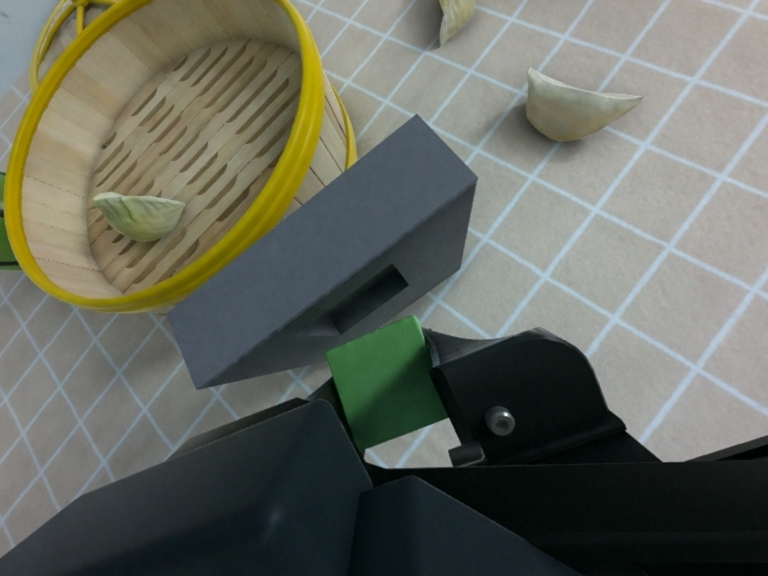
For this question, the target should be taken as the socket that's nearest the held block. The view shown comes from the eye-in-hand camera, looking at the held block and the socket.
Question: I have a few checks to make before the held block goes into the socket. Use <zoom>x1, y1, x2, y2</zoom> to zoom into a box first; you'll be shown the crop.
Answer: <zoom>220, 190, 500, 470</zoom>
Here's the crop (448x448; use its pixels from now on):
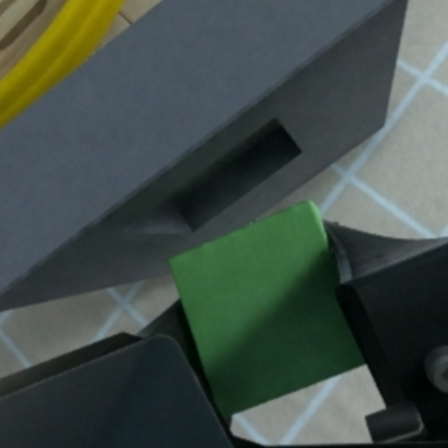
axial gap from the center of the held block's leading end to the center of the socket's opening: 11 mm
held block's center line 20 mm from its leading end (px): (281, 306)
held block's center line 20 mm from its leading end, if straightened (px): (296, 298)
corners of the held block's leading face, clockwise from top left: (164, 259), (309, 198), (317, 205), (210, 251)
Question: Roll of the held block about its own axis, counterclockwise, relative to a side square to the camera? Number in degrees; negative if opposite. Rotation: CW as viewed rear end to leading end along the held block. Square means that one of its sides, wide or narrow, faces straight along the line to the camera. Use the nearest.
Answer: 11.2
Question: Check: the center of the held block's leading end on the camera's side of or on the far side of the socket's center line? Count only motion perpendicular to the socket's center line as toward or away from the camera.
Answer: far side
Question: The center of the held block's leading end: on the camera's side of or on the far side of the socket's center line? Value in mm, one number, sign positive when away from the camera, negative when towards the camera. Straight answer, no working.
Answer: 9
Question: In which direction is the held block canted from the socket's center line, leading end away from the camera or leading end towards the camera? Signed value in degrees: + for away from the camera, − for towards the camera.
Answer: -4.1
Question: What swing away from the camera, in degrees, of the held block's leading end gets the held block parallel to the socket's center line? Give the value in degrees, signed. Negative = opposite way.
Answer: 4.1
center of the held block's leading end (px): (251, 229)
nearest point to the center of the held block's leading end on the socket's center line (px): (249, 223)
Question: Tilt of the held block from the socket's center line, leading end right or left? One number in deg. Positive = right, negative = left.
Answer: 11.7
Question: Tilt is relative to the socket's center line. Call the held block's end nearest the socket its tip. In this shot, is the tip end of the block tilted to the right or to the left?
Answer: It's tilted to the right.
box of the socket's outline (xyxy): [117, 116, 303, 234]
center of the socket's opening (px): (225, 186)
